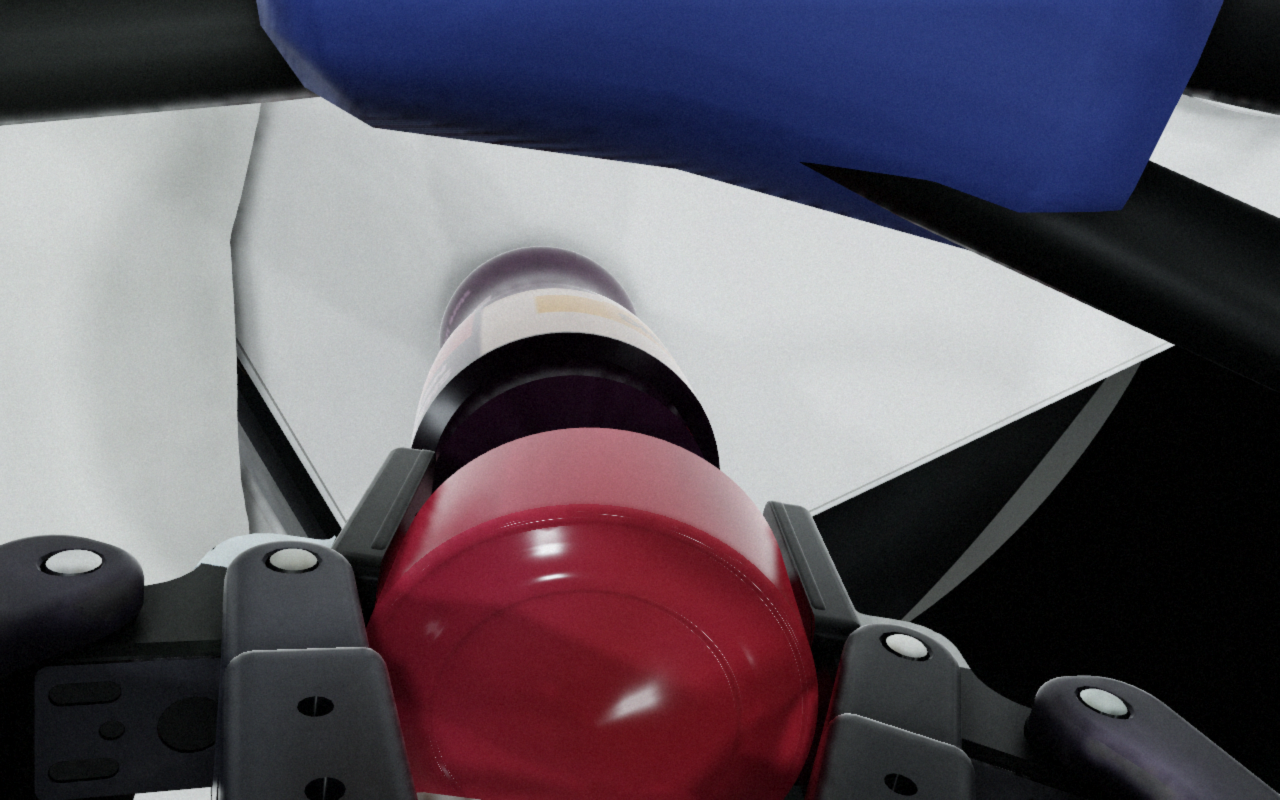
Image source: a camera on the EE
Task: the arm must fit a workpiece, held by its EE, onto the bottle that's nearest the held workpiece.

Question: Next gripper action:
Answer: Tilt the workpiece's tail end 7° right and 3° toward the camera, pivoting on its leading end. Shift the workpiece 3 mm toward the camera. Then guide it straight on.
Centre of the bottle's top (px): (571,514)
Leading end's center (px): (591,608)
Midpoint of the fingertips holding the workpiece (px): (593,534)
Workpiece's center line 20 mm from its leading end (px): (586,710)
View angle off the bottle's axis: 23°
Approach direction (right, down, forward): [-0.13, -0.29, 0.95]
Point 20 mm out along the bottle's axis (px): (582,575)
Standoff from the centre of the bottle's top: 23 mm
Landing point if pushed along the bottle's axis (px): (577,534)
